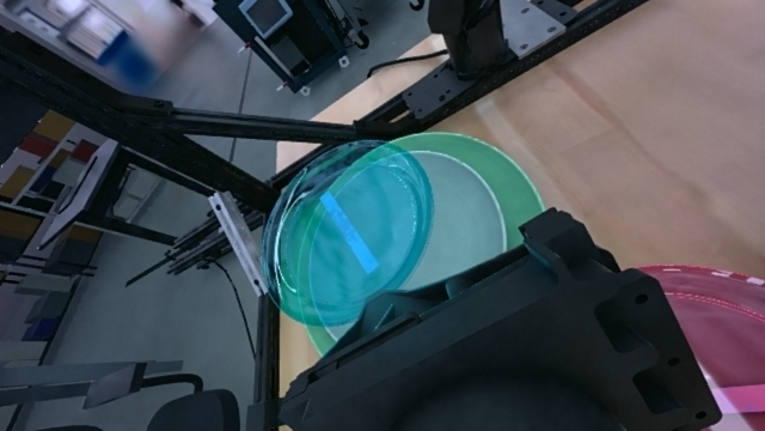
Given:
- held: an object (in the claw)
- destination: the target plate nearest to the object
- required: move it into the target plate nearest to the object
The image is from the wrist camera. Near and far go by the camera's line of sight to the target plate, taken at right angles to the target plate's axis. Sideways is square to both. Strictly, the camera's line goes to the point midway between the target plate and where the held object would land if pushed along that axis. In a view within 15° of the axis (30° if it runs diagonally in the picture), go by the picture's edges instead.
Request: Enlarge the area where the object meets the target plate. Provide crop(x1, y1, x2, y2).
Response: crop(210, 71, 570, 431)
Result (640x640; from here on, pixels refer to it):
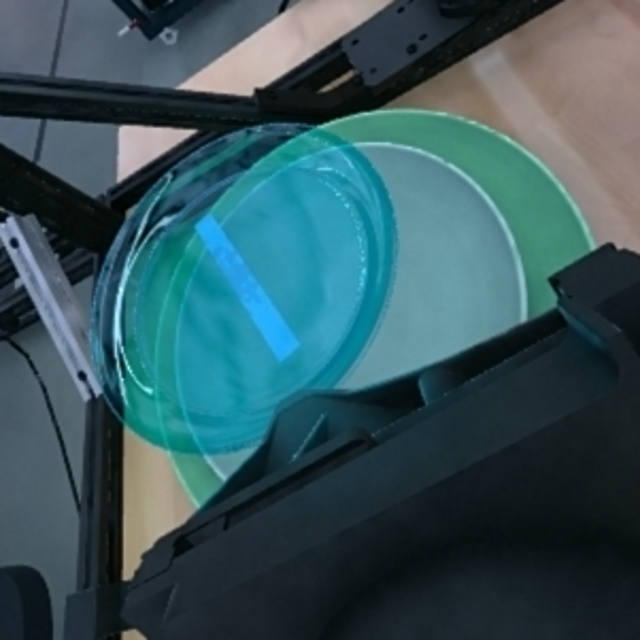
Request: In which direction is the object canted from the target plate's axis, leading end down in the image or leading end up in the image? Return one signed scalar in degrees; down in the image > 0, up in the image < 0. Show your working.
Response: Leading end at [241, 277]
10 mm back along its center line: [230, 268]
If it were straight, that would be at [229, 269]
The difference has a component of 1.2 px up in the image
At about 2.19 px/mm, that's 1.2 / 2.19 = 0.5 mm
Its rear end leans asin(0.5 / 10) = 3° that way, so its leading end points down in the image
So: 3
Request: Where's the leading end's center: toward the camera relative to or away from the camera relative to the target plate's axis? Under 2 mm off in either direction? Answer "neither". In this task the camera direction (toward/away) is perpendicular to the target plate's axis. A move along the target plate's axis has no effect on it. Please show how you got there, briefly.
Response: Leading end at [241, 277], target plate at [317, 305]
Gap along the axis ≈ 42.2 mm
Pushed straight in, it lands at [287, 304]
Its miss has a component of 25.8 px away from the camera
Scale that way ≈ 1.52 px/mm
Offset = 25.8 / 1.52 = 17.0 mm
So: Away
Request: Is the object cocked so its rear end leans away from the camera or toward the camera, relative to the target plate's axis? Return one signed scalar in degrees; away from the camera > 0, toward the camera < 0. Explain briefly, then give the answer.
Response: Leading end at [241, 277]
10 mm back along its center line: [230, 268]
If it were straight, that would be at [229, 269]
The difference has a component of 0.9 px toward the camera
At about 1.54 px/mm, that's 0.9 / 1.54 = 0.6 mm
Its rear end leans asin(0.6 / 10) = 3° that way, so its leading end points away from the camera
So: -3
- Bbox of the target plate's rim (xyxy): [178, 151, 517, 516]
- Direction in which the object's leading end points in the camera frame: [0.41, 0.41, 0.81]
